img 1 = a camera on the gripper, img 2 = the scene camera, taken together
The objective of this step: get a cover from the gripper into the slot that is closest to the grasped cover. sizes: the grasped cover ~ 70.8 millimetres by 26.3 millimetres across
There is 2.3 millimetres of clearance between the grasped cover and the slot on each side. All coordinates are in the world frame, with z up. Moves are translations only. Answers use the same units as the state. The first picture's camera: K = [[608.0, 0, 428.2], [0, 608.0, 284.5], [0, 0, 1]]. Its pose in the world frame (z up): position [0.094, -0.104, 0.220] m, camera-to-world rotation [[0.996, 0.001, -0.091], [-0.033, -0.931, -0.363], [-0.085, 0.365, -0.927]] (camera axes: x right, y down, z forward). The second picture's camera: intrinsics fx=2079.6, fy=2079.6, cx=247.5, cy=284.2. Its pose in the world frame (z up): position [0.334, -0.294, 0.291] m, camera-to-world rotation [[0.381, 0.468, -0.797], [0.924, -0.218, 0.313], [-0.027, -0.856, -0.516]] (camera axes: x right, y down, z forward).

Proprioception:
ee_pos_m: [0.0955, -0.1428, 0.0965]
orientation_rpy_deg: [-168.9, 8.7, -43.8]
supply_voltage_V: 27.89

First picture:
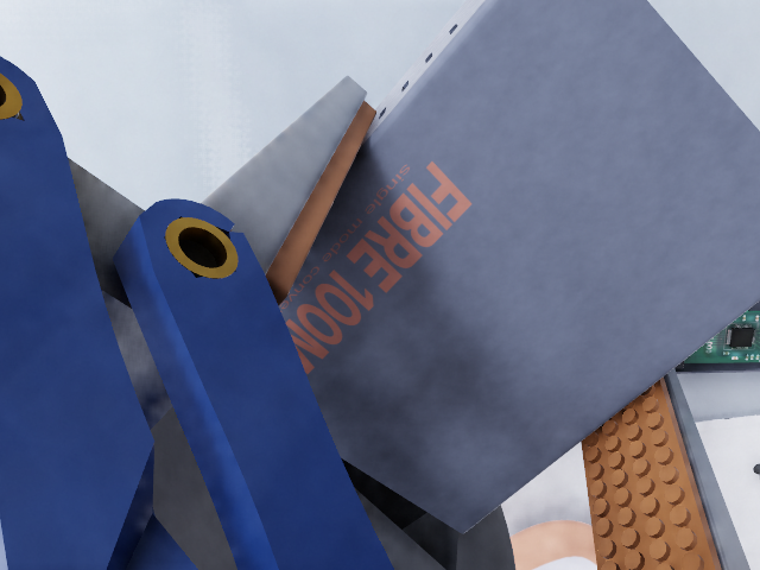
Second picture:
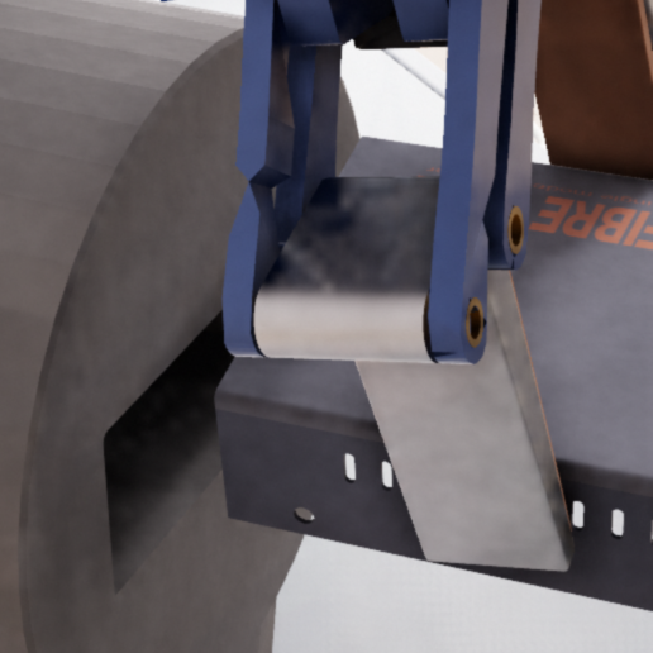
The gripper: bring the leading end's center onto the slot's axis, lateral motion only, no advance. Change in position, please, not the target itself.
[0.0067, -0.0077, -0.0118]
